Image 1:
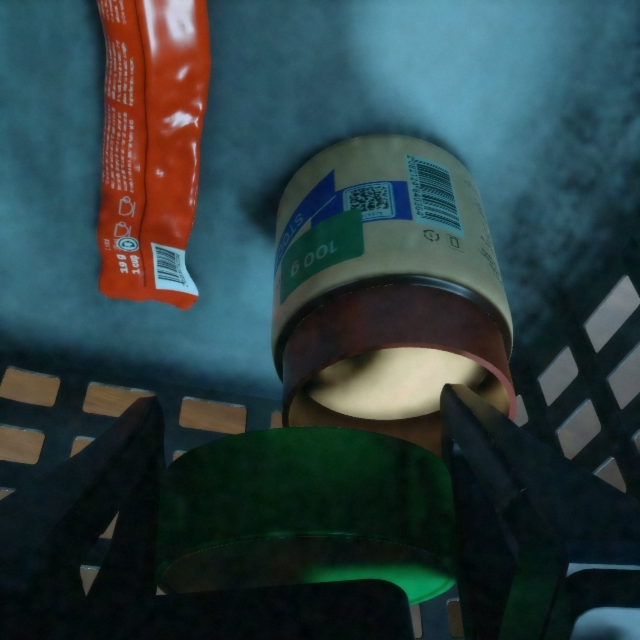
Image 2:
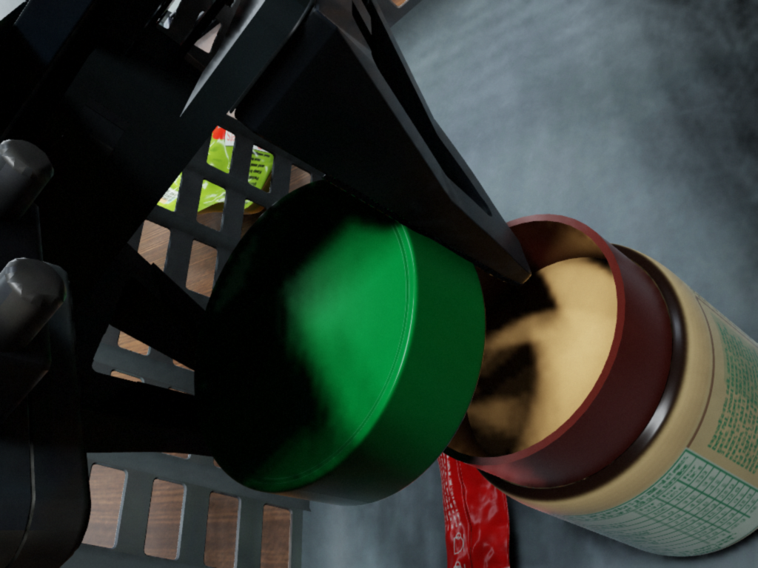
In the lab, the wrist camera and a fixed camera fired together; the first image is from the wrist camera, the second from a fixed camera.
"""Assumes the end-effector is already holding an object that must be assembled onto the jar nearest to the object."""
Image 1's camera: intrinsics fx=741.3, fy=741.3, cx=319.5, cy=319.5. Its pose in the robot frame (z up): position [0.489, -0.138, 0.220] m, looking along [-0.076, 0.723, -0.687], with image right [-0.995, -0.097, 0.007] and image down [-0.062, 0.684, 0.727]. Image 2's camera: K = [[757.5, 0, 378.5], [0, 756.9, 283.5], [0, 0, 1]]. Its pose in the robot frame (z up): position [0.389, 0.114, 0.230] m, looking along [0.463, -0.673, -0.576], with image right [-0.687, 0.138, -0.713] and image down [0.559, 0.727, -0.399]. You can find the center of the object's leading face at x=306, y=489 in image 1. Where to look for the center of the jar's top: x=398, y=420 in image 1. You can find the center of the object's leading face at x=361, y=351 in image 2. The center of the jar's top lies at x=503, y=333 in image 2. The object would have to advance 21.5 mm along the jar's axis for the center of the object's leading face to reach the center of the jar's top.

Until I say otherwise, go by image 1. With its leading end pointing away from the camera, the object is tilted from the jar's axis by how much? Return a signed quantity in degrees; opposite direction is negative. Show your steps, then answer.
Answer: Leading end at x=306, y=489
20 mm back along its center line: x=307, y=578
If it were straight, that would be at x=306, y=573
The difference has a component of 6.4 px away from the camera
At about 2.07 px/mm, that's 6.4 / 2.07 = 3.1 mm
Its back end leans asin(3.1 / 20) = 9° that way, so its leading end points towards the camera
So: -9

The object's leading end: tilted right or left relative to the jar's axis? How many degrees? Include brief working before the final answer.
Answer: Leading end at x=306, y=489
20 mm back along its center line: x=307, y=578
If it were straight, that would be at x=306, y=573
The difference has a component of 0.3 px right
At about 4.69 px/mm, that's 0.3 / 4.69 = 0.1 mm
Its back end leans asin(0.1 / 20) = 0° that way
So: 0°

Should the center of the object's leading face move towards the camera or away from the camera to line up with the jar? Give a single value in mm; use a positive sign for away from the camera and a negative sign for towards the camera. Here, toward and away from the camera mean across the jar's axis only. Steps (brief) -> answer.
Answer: Image 1: leading end at x=306, y=489, jar at x=398, y=420
Image 2: leading end at x=361, y=351, jar at x=503, y=333
Let g be the gap along the axis, d the offset away from image 1's camera, and s the offset to the right in image 1
s ≈ -22.8 mm
In image 1 it looks 14.1 mm out along the axis: 0.81 g + 0.58 d + 0.04 s = 14.1
In image 2 it looks 24.5 mm out along the axis: 0.71 g - 0.65 d - 0.28 s = 24.5
Solving: g = 21.6 mm, d = -4.3 mm
So: 4.3

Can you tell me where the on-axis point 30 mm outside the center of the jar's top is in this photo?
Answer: x=409, y=529

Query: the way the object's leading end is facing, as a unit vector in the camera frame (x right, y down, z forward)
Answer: [-0.02, -0.82, 0.57]

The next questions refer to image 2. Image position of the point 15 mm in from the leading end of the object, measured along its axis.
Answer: x=312, y=333

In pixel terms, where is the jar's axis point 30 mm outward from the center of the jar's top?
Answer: x=410, y=278

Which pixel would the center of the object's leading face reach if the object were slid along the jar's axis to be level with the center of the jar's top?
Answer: x=427, y=382

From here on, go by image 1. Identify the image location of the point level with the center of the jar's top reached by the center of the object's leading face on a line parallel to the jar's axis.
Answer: x=307, y=413

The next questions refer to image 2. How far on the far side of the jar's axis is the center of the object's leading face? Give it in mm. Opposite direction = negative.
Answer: 14.5

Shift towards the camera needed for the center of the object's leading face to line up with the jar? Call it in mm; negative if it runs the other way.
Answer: 14.5

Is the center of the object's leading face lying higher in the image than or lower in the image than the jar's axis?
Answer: Lower

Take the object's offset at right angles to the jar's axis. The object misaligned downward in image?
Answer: Yes
